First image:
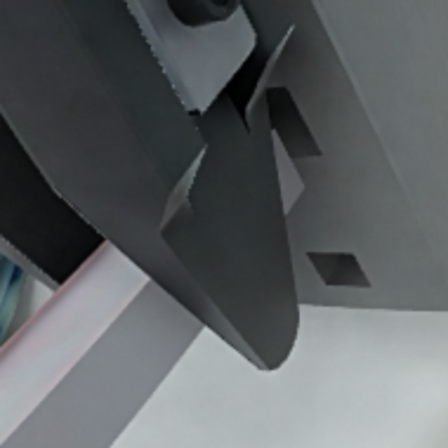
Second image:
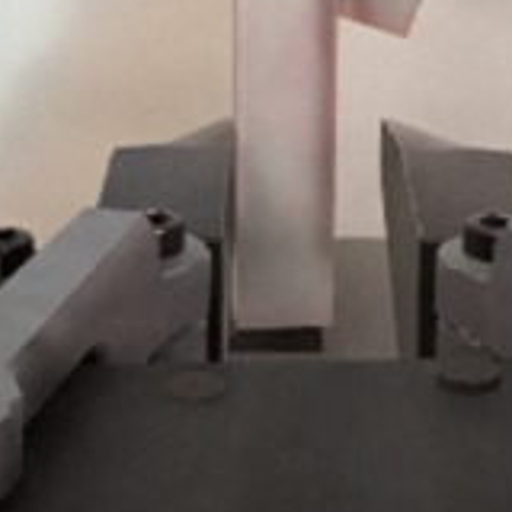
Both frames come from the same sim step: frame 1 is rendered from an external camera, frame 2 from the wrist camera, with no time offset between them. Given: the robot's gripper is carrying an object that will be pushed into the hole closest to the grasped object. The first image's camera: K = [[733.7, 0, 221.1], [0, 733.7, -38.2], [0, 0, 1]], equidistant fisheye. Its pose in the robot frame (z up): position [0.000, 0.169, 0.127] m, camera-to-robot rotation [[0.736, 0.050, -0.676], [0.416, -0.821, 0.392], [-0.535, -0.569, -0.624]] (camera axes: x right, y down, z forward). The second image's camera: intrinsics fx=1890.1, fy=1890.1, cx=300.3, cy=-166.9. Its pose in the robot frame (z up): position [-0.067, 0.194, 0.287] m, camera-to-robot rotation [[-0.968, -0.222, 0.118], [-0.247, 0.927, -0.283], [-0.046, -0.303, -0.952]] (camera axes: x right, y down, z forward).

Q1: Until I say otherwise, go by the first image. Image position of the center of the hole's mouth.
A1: [254, 126]

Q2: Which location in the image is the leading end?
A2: [251, 163]

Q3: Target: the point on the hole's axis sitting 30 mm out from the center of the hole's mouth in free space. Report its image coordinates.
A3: [109, 343]

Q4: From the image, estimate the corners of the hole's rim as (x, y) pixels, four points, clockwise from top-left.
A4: [189, 97], [285, 86], [323, 155], [228, 160]

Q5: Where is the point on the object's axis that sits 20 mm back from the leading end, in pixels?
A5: [156, 281]

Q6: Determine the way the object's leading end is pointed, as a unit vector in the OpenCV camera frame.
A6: [0.48, -0.39, 0.79]

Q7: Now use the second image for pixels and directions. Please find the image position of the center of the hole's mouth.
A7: [264, 336]

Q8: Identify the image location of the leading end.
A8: [282, 311]

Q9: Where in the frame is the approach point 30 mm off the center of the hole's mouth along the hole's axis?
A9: [267, 79]

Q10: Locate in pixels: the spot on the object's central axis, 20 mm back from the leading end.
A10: [280, 151]

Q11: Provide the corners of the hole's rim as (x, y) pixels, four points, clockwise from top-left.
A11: [206, 319], [320, 319], [324, 353], [205, 352]

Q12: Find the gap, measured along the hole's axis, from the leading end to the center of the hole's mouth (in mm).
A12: 1.3 mm

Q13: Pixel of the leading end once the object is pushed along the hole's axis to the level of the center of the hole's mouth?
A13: [281, 321]

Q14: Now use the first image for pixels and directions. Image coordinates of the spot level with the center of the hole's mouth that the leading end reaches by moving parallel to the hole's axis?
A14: [256, 155]

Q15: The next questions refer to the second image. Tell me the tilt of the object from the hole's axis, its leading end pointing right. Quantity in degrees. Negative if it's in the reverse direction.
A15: 1.4

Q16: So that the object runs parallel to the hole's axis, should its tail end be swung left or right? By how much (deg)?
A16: right, 1.4°

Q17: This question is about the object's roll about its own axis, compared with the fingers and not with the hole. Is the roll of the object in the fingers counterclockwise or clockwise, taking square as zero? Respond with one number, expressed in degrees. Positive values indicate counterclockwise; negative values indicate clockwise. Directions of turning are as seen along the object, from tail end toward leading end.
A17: 5.0

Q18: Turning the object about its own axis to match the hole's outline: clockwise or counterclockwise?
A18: clockwise

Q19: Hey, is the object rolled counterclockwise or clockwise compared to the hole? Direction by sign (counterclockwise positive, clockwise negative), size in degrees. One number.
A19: 4.1

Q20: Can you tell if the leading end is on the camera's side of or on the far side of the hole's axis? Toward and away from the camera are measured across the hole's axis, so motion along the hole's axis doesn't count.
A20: far side

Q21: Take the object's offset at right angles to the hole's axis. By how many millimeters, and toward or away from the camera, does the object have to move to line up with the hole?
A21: 4.4 mm toward the camera.

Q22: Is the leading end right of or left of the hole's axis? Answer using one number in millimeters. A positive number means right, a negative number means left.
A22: 2.0

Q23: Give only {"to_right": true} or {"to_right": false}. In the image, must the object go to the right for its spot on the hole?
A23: {"to_right": false}

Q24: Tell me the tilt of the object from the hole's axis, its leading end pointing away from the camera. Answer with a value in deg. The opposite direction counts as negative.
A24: 7.4
